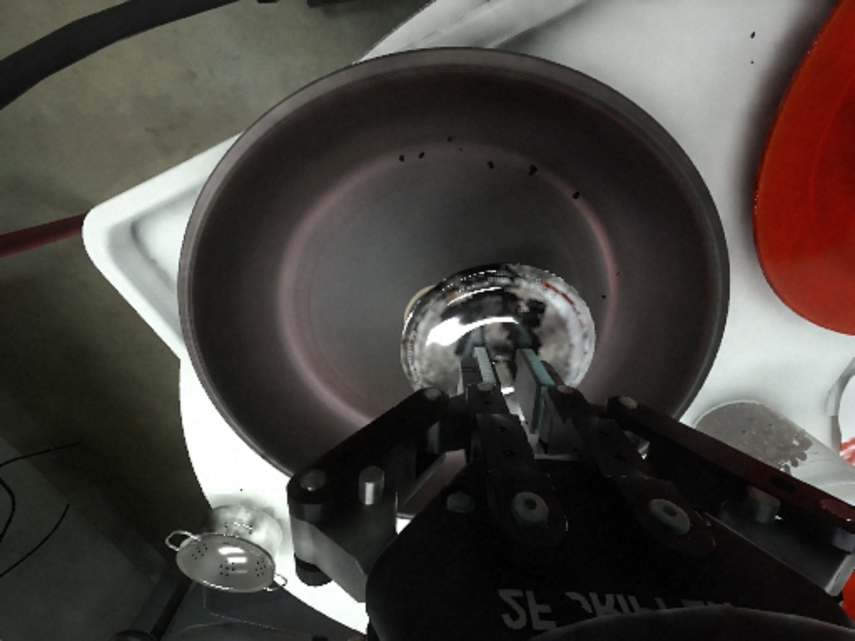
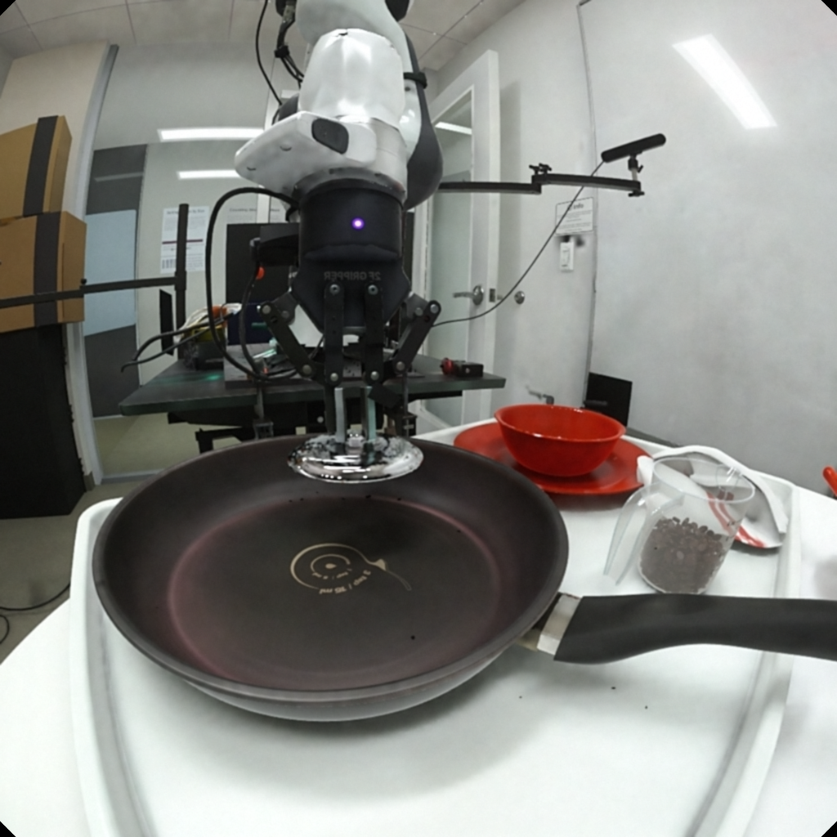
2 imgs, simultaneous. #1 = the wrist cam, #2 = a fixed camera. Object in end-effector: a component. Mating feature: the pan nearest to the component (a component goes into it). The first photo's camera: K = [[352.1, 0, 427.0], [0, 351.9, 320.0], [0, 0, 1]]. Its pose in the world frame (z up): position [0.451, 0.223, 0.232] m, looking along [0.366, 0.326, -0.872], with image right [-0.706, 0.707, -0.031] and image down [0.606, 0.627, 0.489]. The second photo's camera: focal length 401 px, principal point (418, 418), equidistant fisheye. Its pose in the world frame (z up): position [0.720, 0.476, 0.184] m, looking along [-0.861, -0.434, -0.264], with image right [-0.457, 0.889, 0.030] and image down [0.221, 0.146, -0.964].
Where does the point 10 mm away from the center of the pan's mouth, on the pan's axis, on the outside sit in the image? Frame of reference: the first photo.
(445, 380)
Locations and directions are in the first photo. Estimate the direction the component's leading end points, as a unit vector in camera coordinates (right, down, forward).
[0.03, -0.47, 0.88]
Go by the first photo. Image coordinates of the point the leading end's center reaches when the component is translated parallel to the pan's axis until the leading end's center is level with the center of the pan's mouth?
(490, 332)
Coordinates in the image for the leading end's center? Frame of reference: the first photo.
(495, 353)
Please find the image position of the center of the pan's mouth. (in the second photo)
(326, 501)
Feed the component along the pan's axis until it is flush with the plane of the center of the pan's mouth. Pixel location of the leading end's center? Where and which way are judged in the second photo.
(355, 482)
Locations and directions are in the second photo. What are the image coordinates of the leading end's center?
(355, 456)
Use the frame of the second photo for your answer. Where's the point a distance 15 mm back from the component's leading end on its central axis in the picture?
(354, 436)
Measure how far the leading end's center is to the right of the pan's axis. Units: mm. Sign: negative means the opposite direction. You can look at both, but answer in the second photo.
21.4
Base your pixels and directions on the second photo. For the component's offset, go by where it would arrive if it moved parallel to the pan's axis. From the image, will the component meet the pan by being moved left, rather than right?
Yes
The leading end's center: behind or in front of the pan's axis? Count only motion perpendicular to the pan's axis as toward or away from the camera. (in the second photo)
behind
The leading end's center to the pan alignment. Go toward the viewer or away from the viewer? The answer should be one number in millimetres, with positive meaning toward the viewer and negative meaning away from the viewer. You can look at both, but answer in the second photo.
29.4
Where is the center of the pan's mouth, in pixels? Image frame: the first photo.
(445, 369)
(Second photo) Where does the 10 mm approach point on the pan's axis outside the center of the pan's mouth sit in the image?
(325, 488)
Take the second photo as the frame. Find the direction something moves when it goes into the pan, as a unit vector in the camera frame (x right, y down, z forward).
[-0.03, 0.96, 0.26]
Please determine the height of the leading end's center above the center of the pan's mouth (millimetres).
20.5 mm
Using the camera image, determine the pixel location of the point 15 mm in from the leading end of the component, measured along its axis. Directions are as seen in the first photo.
(500, 370)
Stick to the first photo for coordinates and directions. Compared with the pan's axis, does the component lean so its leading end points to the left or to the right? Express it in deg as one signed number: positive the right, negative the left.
0
